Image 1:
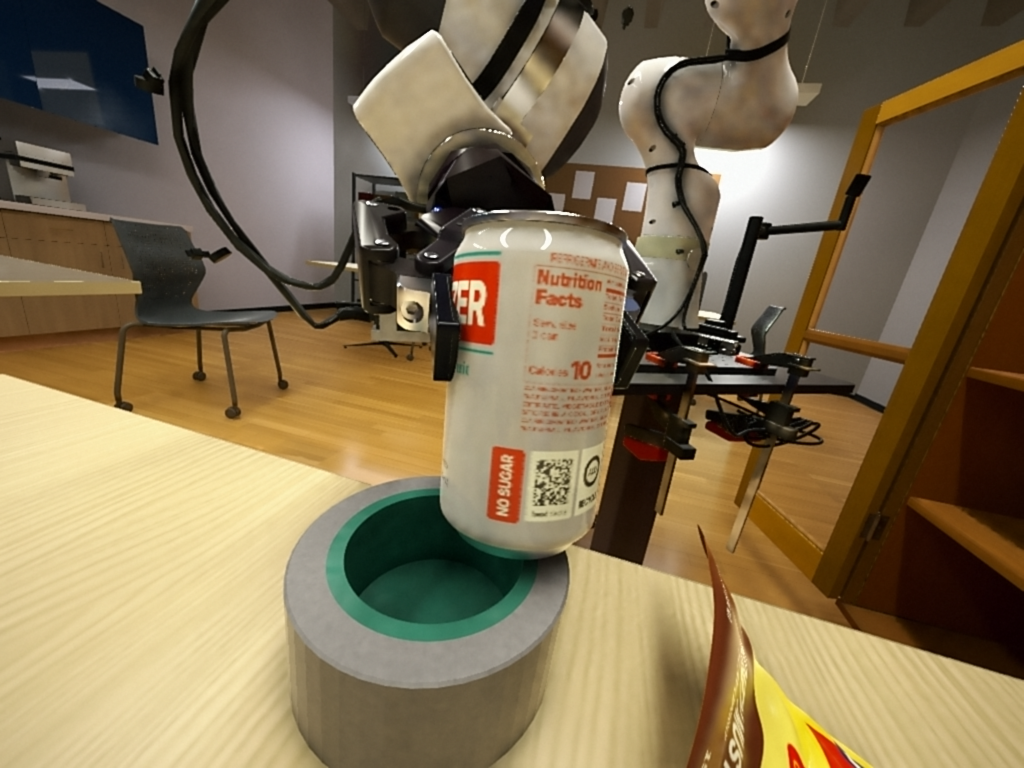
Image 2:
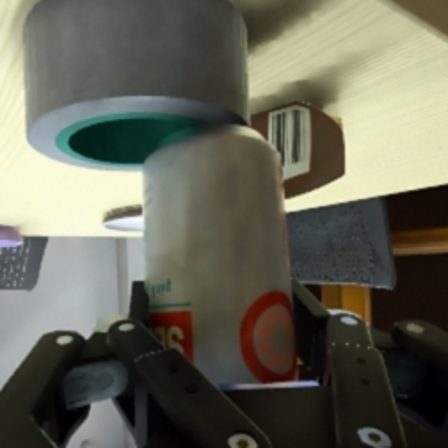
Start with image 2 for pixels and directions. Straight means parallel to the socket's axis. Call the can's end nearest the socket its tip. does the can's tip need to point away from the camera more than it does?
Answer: no
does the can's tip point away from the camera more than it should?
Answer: yes
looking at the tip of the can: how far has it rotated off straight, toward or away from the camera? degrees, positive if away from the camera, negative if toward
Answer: +8°
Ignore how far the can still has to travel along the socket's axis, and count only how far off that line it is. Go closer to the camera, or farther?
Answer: Farther.
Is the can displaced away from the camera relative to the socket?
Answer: No
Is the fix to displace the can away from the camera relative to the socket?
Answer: Yes
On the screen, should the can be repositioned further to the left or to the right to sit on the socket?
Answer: It should be repositioned further to the left.
